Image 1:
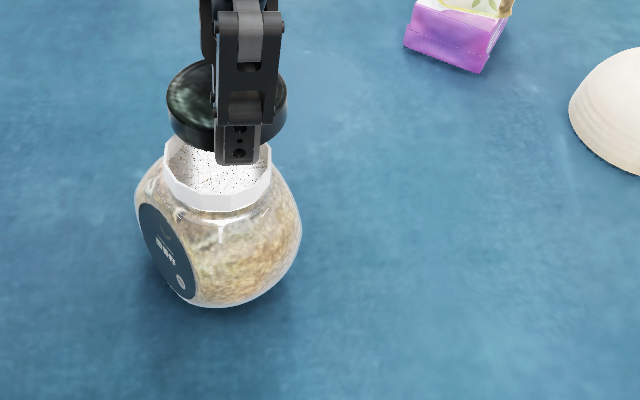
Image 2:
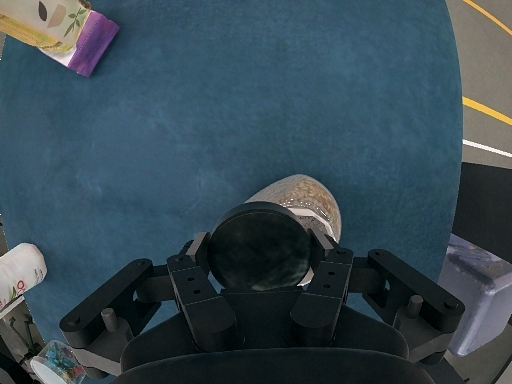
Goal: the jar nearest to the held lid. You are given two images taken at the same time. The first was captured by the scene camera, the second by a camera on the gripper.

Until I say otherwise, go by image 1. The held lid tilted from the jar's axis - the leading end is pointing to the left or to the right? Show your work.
Leading end at (228, 112)
10 mm back along its center line: (227, 98)
If it were straight, that would be at (229, 98)
The difference has a component of 1.8 px to the left
At about 1.92 px/mm, that's 1.8 / 1.92 = 0.9 mm
Its rear end leans asin(0.9 / 10) = 5° that way, so its leading end points to the right
Final answer: Right

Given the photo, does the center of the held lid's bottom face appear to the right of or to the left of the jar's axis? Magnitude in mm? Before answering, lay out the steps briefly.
Leading end at (228, 112), jar at (217, 155)
Gap along the axis ≈ 5.8 mm
Pushed straight on, it lands at (228, 120)
Its miss has a component of 10.3 px to the right
Scale that way ≈ 1.91 px/mm
Offset = 10.3 / 1.91 = 5.4 mm
Final answer: Right, 5.4 mm

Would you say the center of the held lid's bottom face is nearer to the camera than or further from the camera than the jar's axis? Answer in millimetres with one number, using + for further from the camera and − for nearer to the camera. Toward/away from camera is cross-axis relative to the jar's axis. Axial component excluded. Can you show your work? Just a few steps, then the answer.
Image 1: leading end at (228, 112), jar at (217, 155)
Image 2: leading end at (259, 247), jar at (297, 252)
Let g be the gap along the axis, d the offset away from image 1's camera, and s the offset to the right in image 1
s ≈ 5.4 mm
In image 1 it looks 23.0 mm out along the axis: 0.71 g + 0.71 d - 0.01 s = 23.0
In image 2 it looks -13.0 mm out along the axis: 0.46 g - 0.43 d - 0.78 s = -13.0
Solving: g = 5.8 mm, d = 26.7 mm
Final answer: 26.7
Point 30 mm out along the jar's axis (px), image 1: (218, 111)
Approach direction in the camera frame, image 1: [-0.11, 0.66, 0.74]
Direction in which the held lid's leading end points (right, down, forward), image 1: [-0.01, 0.68, 0.74]
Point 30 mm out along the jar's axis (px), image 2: (307, 273)
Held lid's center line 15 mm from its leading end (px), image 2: (260, 260)
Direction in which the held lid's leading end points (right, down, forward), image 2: [-0.01, -0.28, 0.96]
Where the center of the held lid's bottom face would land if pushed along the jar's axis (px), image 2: (258, 244)

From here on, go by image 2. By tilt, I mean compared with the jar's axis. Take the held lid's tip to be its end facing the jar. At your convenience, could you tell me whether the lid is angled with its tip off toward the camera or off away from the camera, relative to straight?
Toward

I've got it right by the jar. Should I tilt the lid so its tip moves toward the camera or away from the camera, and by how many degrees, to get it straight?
Tip away from the camera, 5°

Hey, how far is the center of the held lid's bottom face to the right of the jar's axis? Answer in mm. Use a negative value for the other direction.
-23.2

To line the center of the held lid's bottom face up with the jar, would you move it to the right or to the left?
Right
